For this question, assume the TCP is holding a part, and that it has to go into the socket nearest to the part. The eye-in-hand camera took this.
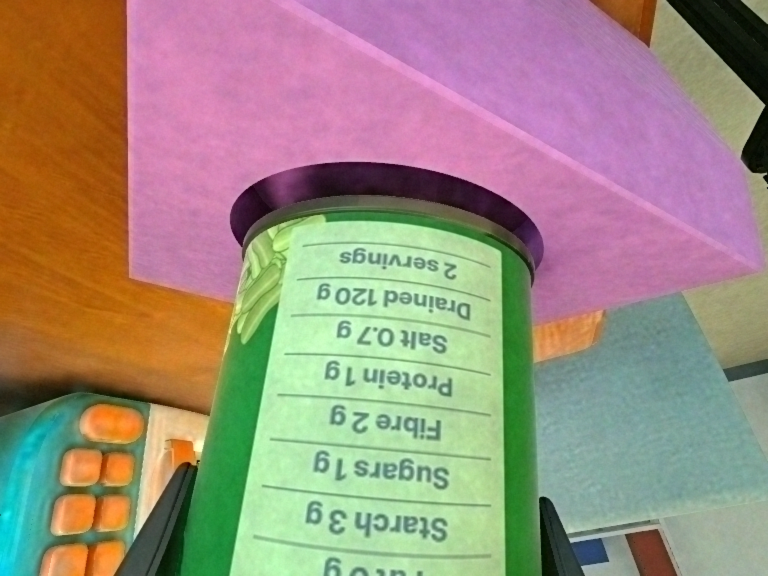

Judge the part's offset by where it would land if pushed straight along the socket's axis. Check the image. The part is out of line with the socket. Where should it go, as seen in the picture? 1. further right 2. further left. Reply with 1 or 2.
2
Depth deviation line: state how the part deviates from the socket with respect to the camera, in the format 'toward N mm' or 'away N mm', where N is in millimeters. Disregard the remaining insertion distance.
away 5 mm
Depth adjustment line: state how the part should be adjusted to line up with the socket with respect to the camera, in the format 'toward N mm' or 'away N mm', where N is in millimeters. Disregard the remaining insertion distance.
toward 5 mm
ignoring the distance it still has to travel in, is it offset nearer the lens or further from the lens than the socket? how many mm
further from the lens, 5 mm
